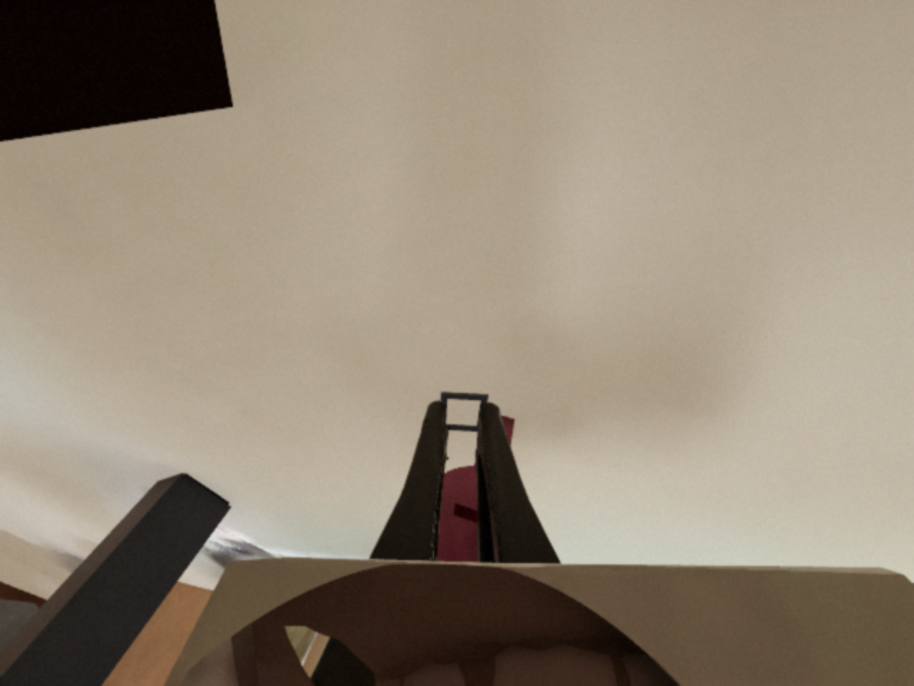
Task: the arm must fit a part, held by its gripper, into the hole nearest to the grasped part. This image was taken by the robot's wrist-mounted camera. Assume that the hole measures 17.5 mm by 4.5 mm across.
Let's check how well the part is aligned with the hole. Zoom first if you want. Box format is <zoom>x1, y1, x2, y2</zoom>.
<zoom>340, 360, 590, 610</zoom>
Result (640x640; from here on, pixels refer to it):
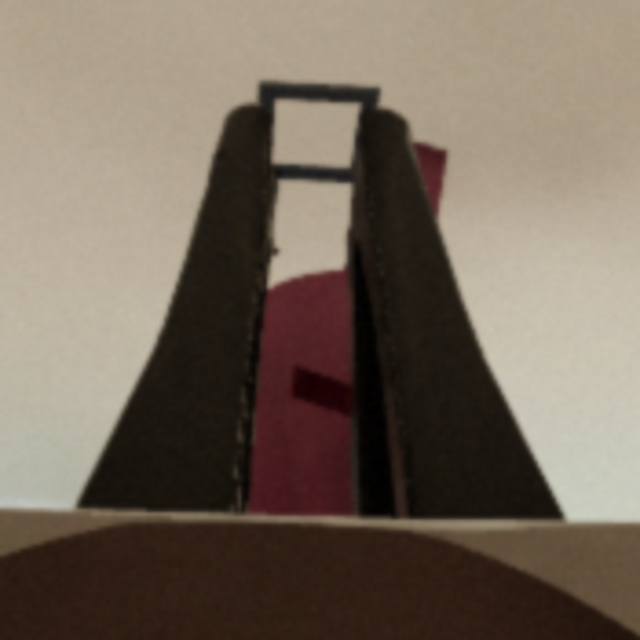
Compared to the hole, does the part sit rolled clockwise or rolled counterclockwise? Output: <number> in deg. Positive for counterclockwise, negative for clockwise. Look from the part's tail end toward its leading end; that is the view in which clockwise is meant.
16.7
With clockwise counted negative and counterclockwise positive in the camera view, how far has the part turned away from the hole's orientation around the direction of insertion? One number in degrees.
+16.7°
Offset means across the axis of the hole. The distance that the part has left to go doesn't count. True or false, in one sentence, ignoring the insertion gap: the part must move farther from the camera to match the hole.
False, it must not move farther from the camera.
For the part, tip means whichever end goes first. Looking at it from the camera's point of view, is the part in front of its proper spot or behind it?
behind
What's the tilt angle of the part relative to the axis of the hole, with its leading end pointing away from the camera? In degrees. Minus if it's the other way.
5.6
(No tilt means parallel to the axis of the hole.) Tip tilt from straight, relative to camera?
5.6° away from the camera.
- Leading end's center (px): x=310, y=177
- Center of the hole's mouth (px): x=348, y=399
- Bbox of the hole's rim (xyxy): [284, 365, 412, 435]
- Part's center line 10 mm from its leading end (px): x=314, y=132
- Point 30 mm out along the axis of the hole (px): x=369, y=281
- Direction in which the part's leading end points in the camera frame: [-0.05, 0.70, 0.71]
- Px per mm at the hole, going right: 7.1
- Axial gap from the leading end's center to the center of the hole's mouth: 35.0 mm
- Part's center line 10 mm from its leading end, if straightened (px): x=315, y=126
